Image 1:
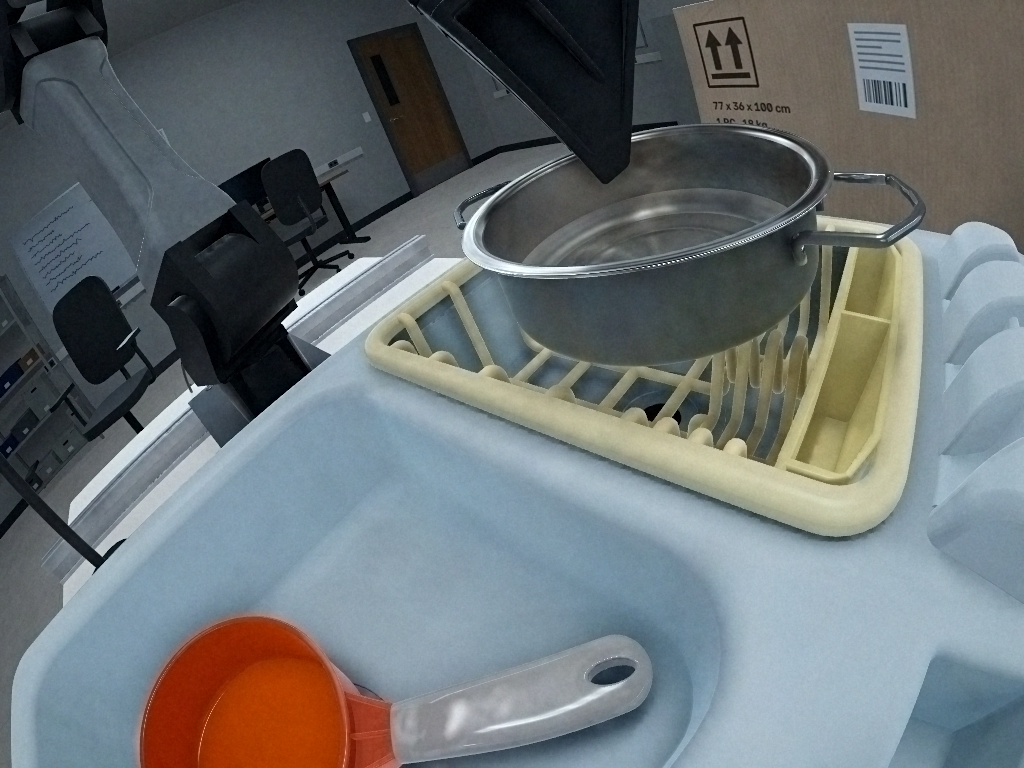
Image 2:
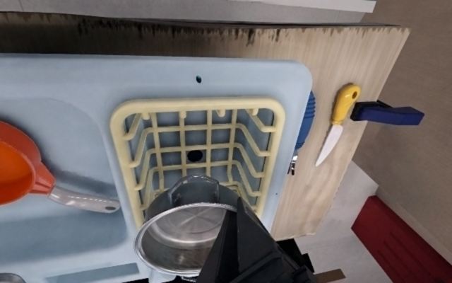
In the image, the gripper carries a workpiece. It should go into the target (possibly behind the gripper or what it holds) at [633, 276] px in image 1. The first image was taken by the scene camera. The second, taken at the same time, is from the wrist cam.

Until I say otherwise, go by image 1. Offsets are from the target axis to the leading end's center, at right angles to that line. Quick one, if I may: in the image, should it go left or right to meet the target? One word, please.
left
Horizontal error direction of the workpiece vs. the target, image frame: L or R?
R
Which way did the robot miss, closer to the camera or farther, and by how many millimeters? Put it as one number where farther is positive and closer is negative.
-16.1 mm
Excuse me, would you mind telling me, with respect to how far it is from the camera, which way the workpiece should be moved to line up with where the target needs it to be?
Farther from the camera
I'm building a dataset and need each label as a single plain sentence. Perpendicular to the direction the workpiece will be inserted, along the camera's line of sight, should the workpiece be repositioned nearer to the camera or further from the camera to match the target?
It should be repositioned further from the camera.
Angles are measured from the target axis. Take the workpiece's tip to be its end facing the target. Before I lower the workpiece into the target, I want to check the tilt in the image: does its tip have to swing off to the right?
No
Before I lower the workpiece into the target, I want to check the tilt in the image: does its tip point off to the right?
Yes
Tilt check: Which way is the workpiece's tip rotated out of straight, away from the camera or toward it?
The tip is rotated 3.4° away from the camera.
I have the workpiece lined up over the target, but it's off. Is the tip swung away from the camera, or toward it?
Away from the camera.
